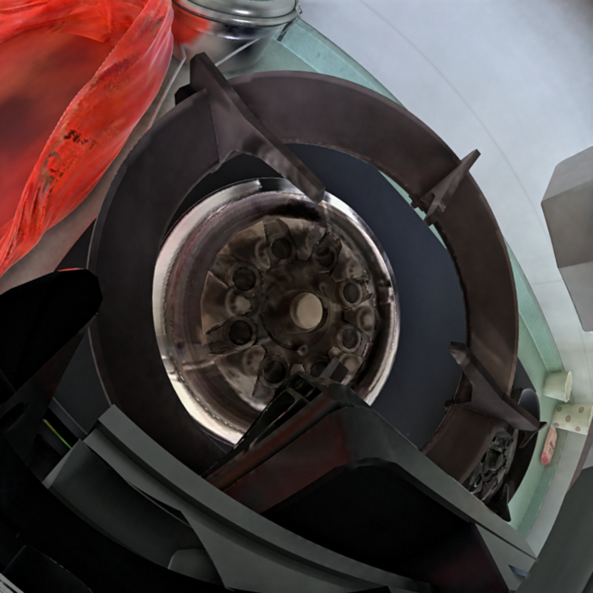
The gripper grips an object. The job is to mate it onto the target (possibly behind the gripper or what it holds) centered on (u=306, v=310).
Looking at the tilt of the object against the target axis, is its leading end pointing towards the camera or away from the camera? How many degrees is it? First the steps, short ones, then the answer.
Leading end at (344,300)
50 mm back along its center line: (405,273)
If it were straight, that would be at (410,290)
The difference has a component of 1.8 px towards the camera
At about 1.56 px/mm, that's 1.8 / 1.56 = 1.2 mm
Its rear end leans asin(1.2 / 50) = 1° that way, so its leading end points away from the camera
Answer: 1° away
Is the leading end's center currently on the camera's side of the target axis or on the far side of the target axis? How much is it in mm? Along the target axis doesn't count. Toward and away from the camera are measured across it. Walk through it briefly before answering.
Leading end at (344,300), target at (306,310)
Gap along the axis ≈ 53.6 mm
Pushed straight on, it lands at (301,306)
Its miss has a component of 4.2 px towards the camera
Scale that way ≈ 1.24 px/mm
Offset = 4.2 / 1.24 = 3.4 mm
Answer: 3.4 mm to the camera's side
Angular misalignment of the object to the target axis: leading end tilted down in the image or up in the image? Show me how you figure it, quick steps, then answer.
Leading end at (344,300)
50 mm back along its center line: (405,273)
If it were straight, that would be at (410,290)
The difference has a component of 17.8 px up in the image
At about 2.37 px/mm, that's 17.8 / 2.37 = 7.5 mm
Its rear end leans asin(7.5 / 50) = 9° that way, so its leading end points down in the image
Answer: down
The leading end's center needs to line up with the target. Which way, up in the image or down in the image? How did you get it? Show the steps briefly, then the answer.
Leading end at (344,300), target at (306,310)
Gap along the axis ≈ 53.6 mm
Pushed straight on, it lands at (301,306)
Its miss has a component of 4.6 px up in the image
Scale that way ≈ 1.4 px/mm
Offset = 4.6 / 1.4 = 3.3 mm
Answer: down
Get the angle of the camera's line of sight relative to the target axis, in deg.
27
